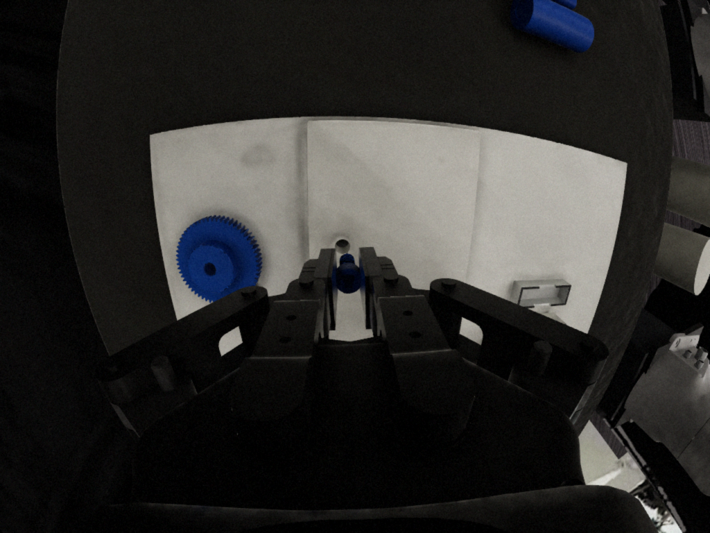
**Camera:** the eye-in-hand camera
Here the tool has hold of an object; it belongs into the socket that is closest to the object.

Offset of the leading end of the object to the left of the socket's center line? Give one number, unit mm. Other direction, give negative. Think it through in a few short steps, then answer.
Leading end at (346, 260), socket at (342, 246)
Gap along the axis ≈ 27.5 mm
Pushed straight in, it lands at (345, 244)
Its miss has a component of 3.2 px to the right
Scale that way ≈ 1.65 px/mm
Offset = 3.2 / 1.65 = 1.9 mm
Final answer: -1.9
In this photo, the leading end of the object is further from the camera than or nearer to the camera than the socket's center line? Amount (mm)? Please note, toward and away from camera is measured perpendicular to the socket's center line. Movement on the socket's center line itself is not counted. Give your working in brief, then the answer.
Leading end at (346, 260), socket at (342, 246)
Gap along the axis ≈ 27.5 mm
Pushed straight in, it lands at (345, 244)
Its miss has a component of 1.7 px nearer to the camera
Scale that way ≈ 1.58 px/mm
Offset = 1.7 / 1.58 = 1.1 mm
Final answer: Nearer, 1.1 mm
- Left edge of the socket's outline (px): (335, 247)
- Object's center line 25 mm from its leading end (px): (348, 280)
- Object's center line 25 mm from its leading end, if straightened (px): (348, 279)
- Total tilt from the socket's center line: 1 degree
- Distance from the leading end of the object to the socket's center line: 2.2 mm
